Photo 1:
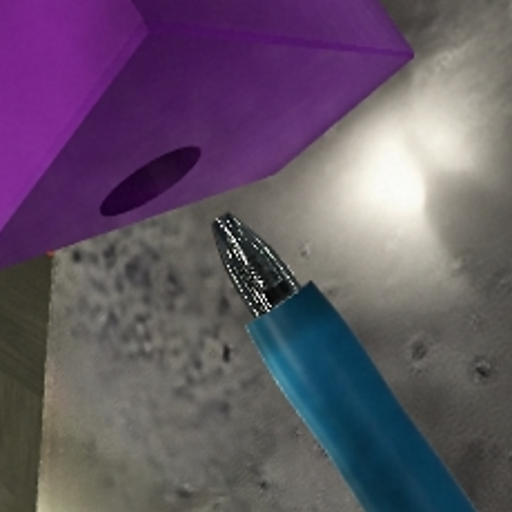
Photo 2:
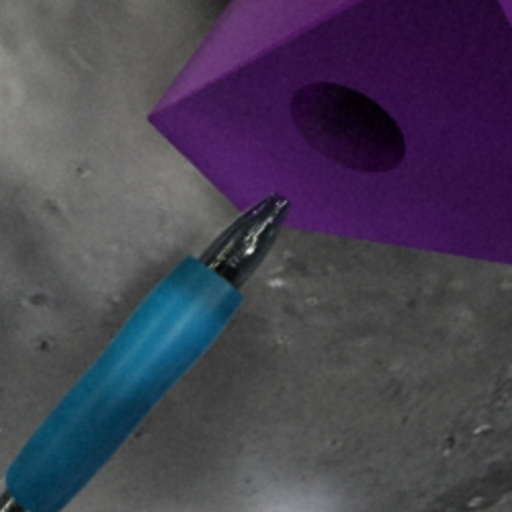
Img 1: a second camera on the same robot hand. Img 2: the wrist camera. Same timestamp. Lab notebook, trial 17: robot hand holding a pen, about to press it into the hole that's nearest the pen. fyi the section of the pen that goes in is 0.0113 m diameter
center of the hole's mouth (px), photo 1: (151, 182)
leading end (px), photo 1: (220, 218)
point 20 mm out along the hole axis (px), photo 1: (250, 325)
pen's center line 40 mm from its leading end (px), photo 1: (408, 493)
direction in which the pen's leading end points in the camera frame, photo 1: [-0.56, -0.83, -0.01]
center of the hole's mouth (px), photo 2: (342, 130)
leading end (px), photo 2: (281, 199)
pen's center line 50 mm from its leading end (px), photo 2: (49, 472)
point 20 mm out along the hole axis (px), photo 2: (216, 276)
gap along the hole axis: 7.5 mm
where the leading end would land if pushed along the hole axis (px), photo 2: (326, 147)
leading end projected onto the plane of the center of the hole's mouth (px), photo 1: (184, 166)
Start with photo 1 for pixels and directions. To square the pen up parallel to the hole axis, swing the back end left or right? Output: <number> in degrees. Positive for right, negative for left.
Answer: +0.1
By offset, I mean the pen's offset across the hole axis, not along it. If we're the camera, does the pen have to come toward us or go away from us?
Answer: toward us
